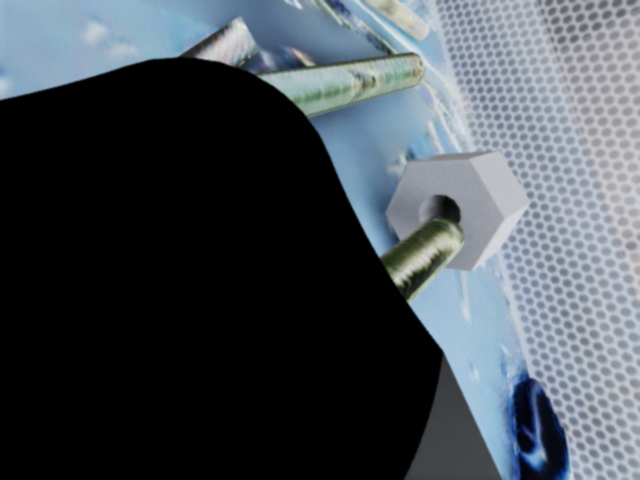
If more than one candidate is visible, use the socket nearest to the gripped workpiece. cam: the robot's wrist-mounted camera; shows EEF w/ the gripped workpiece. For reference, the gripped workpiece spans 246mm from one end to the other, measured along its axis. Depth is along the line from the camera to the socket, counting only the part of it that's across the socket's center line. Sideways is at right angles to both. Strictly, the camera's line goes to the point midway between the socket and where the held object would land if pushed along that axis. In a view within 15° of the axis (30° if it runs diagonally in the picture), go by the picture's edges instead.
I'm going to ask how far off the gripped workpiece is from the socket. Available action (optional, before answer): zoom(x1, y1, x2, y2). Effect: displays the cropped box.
zoom(320, 120, 540, 340)
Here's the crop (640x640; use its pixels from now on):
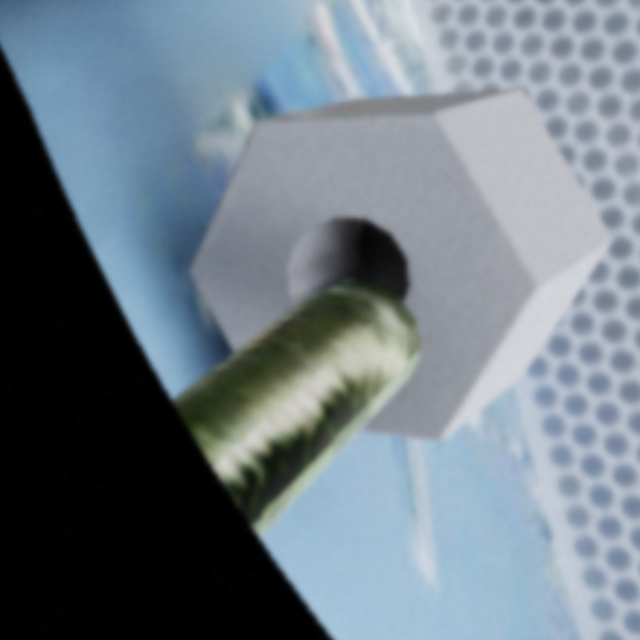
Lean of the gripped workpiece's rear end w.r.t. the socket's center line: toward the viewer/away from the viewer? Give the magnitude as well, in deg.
1° toward
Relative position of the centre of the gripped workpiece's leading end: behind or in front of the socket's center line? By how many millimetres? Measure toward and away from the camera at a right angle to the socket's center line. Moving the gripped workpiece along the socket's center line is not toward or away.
9.4 mm in front
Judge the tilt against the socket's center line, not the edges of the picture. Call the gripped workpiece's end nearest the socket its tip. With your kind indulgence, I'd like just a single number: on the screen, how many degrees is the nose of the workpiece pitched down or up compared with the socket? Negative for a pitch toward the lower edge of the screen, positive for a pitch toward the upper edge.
+6°
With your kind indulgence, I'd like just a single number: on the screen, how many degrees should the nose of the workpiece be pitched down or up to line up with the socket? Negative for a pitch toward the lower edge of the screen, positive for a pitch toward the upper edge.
-6°
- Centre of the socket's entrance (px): (346, 278)
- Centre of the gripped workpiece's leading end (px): (355, 339)
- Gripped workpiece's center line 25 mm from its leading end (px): (305, 385)
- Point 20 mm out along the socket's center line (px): (303, 297)
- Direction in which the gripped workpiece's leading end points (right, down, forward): [0.58, -0.33, 0.75]
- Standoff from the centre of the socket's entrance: 26.9 mm
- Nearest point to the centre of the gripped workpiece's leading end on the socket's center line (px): (288, 305)
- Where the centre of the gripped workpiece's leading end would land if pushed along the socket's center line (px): (409, 309)
